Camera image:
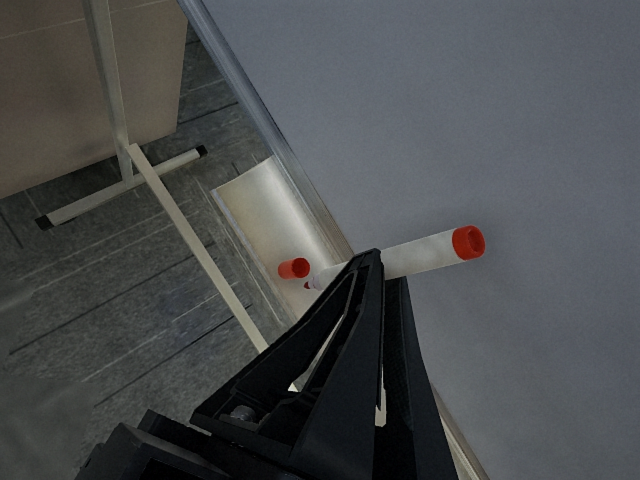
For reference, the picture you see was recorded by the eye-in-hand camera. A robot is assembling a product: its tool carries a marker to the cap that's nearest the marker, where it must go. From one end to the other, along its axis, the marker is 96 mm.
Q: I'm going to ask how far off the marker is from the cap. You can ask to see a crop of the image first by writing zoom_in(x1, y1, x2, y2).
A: zoom_in(270, 220, 370, 320)
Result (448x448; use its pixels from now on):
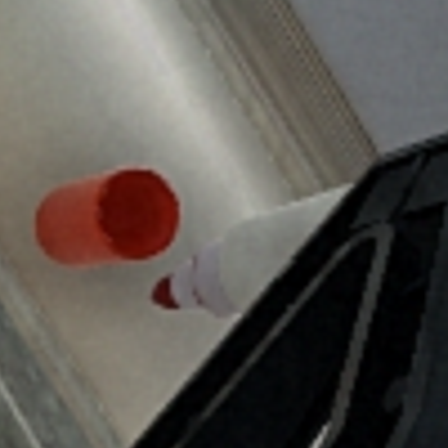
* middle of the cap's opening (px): (137, 213)
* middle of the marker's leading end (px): (155, 296)
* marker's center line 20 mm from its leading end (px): (258, 269)
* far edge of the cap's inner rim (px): (174, 210)
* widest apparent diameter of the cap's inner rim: 80 px
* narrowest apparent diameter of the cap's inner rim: 73 px
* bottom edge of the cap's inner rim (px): (141, 253)
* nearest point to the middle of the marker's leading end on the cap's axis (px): (140, 212)
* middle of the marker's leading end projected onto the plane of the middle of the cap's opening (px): (151, 296)
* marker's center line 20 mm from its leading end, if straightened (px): (228, 293)
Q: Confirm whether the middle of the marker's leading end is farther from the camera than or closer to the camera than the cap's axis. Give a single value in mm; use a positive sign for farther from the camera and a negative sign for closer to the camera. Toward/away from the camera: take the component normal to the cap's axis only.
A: 0.8
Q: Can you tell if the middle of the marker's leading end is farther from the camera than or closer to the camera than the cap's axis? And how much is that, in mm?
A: farther, 0.8 mm
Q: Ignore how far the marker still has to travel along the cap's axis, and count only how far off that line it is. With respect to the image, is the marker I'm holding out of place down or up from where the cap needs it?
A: down
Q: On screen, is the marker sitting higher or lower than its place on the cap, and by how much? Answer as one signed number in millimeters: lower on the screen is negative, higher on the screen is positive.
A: -9.5 mm
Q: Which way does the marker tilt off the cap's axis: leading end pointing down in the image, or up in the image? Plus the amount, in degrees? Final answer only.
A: down, 6°
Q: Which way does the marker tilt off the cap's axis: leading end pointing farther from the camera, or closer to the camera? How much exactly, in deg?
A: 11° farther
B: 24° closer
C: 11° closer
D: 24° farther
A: C
